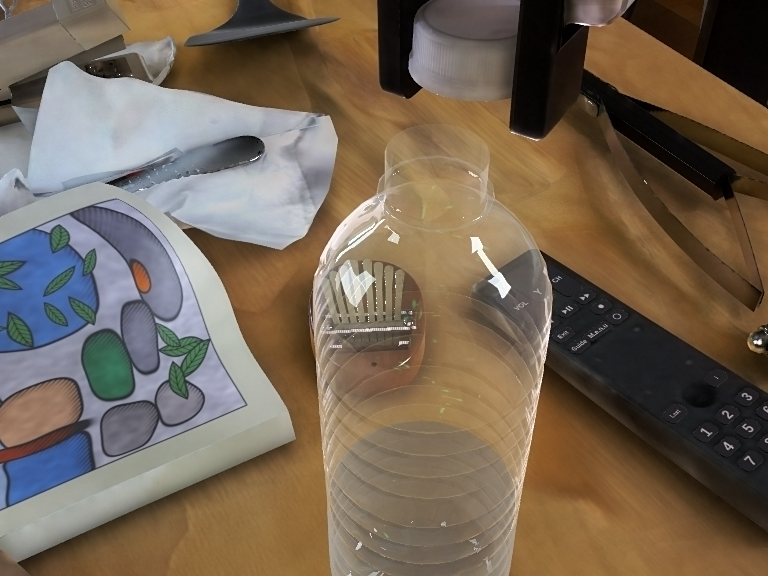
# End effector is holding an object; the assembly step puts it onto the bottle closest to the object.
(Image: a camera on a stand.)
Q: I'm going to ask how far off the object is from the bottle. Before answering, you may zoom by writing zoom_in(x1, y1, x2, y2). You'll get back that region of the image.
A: zoom_in(280, 0, 620, 340)
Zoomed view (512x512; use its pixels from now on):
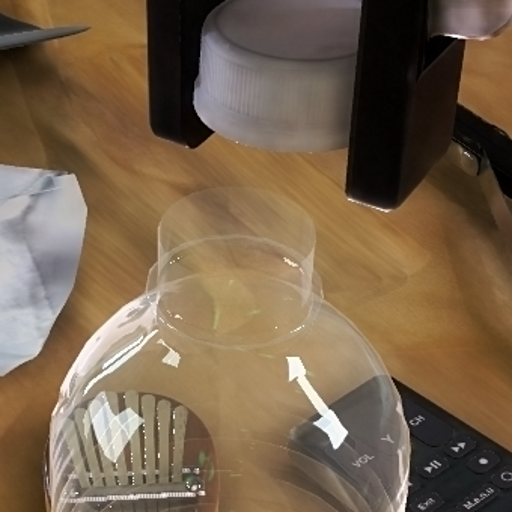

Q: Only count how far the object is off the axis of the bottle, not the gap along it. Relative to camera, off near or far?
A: Far

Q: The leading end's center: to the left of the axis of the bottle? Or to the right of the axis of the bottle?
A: Right

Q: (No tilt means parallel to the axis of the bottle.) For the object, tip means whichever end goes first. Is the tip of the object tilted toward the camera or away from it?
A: toward

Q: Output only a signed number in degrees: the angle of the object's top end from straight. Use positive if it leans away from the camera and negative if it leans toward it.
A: 4.7
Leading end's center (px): (293, 104)
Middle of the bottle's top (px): (234, 283)
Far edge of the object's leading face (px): (295, 60)
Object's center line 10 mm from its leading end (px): (298, 37)
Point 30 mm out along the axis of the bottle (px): (242, 114)
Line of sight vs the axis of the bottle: 51.5 degrees
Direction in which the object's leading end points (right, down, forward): [0.00, 0.77, 0.64]
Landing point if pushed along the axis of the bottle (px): (281, 273)
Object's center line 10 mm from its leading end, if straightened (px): (298, 40)
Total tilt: 4.7 degrees
